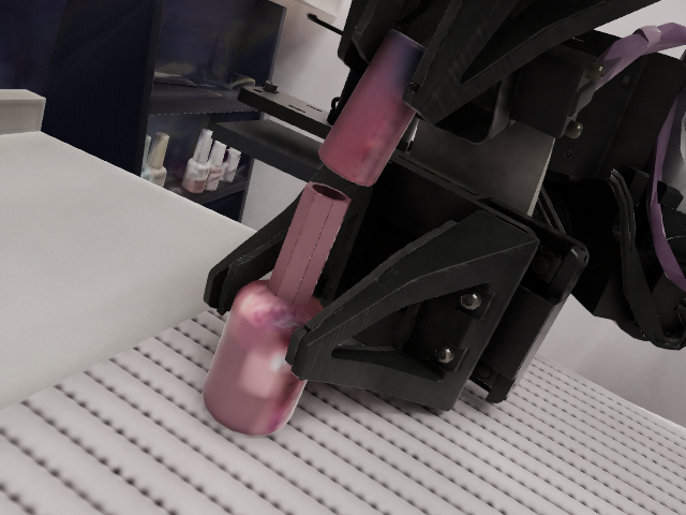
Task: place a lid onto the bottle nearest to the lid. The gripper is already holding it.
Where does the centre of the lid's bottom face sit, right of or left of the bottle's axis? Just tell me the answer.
Right
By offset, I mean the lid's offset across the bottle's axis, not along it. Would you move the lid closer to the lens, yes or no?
Yes
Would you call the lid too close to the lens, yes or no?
No
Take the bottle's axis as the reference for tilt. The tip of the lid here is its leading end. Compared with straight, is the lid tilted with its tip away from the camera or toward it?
It's tilted with its tip away from the camera.
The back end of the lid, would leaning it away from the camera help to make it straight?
Yes
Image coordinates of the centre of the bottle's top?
[328, 192]
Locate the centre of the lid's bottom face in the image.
[345, 169]
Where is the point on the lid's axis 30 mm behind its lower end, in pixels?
[409, 58]
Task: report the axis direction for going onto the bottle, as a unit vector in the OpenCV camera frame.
[-0.36, 0.87, 0.34]
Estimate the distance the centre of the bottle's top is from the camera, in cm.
14.1 cm
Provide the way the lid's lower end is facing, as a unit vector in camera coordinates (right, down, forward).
[-0.49, 0.78, 0.38]
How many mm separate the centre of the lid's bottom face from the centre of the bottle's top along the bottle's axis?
6.3 mm
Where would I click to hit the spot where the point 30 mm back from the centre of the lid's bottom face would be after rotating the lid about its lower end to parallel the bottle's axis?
[392, 49]
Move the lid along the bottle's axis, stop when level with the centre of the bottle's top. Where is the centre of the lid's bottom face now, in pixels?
[336, 193]
